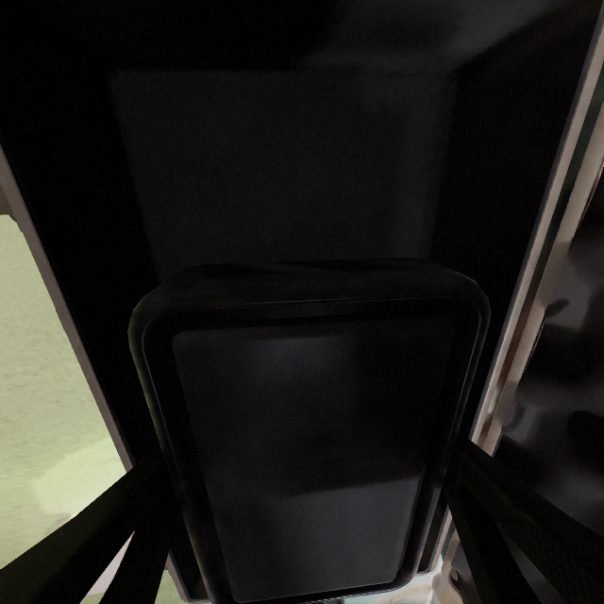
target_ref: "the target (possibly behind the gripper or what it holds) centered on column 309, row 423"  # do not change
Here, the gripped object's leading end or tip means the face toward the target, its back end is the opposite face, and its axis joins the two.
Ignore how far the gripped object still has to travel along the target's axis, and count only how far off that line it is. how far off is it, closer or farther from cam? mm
farther, 7.7 mm
